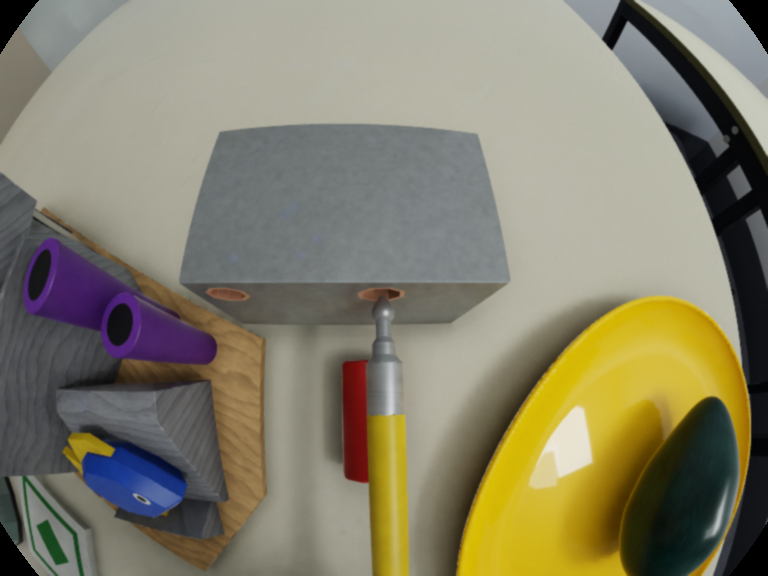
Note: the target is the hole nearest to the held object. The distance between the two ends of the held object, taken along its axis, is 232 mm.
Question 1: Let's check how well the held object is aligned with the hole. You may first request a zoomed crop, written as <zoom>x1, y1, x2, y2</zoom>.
<zoom>290, 250, 430, 390</zoom>
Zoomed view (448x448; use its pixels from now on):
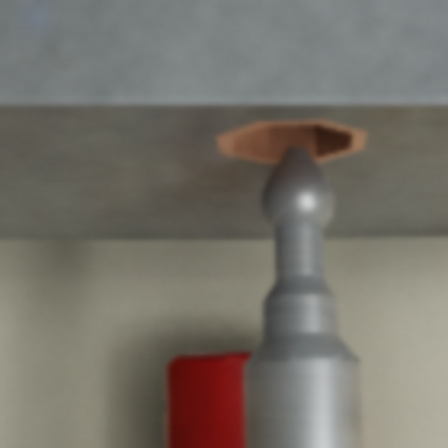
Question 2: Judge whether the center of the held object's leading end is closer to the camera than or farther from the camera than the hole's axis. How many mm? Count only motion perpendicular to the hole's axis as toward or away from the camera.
closer, 0.5 mm
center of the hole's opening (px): [291, 143]
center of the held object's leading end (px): [296, 148]
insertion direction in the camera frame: [-0.03, -0.95, 0.30]
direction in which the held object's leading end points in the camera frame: [-0.03, -0.93, 0.36]
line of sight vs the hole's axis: 74 degrees
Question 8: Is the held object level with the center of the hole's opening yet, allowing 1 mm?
yes
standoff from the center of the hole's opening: 0.6 mm
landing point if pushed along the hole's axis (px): [296, 141]
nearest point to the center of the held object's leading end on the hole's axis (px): [292, 150]
